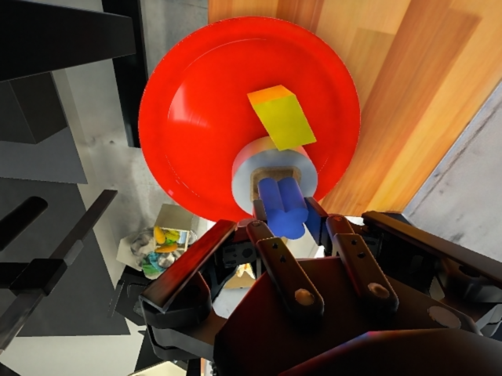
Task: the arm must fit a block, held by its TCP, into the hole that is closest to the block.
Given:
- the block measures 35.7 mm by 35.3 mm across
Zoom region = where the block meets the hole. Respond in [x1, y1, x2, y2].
[230, 150, 330, 250]
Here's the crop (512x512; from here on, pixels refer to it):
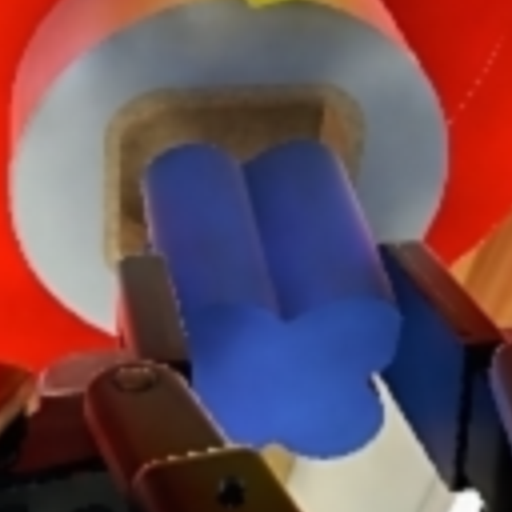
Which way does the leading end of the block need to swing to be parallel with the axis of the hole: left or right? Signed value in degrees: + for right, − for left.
0
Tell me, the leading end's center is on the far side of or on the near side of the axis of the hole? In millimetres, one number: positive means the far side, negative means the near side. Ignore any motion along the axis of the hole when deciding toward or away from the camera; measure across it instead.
+4
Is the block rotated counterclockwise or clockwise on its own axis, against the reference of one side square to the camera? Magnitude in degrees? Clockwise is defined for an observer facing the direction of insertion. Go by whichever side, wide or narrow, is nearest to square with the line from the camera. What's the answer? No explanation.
Clockwise, 16°
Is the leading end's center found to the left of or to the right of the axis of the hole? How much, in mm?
0 mm
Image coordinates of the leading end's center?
[238, 222]
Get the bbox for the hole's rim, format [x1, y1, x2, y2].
[116, 96, 356, 284]
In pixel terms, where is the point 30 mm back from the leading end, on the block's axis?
[268, 341]
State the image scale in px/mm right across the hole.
5.6
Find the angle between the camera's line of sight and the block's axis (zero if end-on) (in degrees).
40°
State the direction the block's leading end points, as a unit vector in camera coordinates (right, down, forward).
[-0.06, -0.61, 0.79]
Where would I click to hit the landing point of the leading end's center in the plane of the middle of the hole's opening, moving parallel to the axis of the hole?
[235, 210]
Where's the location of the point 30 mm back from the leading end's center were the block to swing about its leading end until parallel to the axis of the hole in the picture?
[269, 339]
